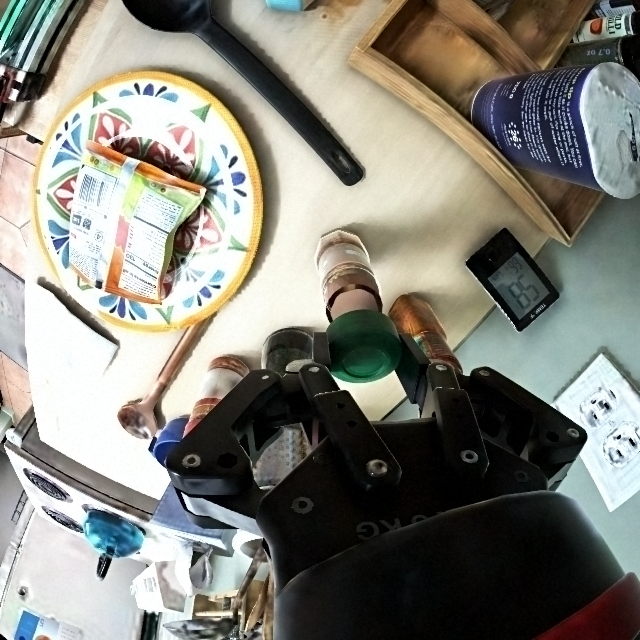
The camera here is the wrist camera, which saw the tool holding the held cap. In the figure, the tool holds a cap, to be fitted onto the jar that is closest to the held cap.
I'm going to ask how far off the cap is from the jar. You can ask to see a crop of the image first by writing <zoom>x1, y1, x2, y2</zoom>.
<zoom>290, 250, 430, 390</zoom>
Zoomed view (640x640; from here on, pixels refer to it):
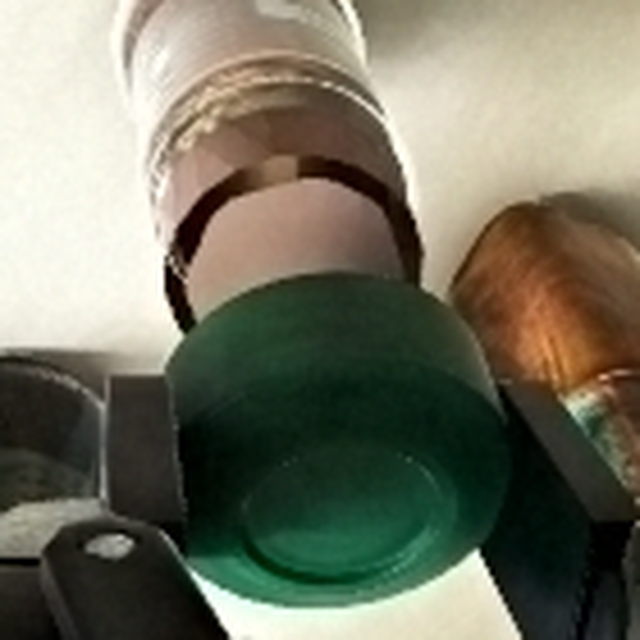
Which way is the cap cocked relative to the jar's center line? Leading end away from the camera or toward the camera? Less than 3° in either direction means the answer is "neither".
toward
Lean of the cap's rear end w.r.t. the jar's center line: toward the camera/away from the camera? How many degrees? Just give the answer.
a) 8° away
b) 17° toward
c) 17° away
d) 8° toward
a
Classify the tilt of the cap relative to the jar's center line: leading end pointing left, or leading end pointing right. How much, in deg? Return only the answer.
right, 3°
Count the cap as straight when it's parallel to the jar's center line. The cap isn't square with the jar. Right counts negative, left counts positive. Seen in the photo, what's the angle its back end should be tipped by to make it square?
-3°
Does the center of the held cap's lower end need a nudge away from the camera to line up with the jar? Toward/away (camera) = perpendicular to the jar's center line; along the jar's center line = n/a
no
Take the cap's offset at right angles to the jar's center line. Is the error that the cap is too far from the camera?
Yes
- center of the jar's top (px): (294, 276)
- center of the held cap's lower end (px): (322, 400)
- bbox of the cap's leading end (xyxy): [156, 269, 486, 513]
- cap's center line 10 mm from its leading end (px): (332, 460)
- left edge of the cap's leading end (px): (160, 433)
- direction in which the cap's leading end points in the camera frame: [-0.02, -0.65, 0.76]
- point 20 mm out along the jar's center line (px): (315, 358)
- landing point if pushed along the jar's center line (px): (295, 290)
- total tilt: 9°
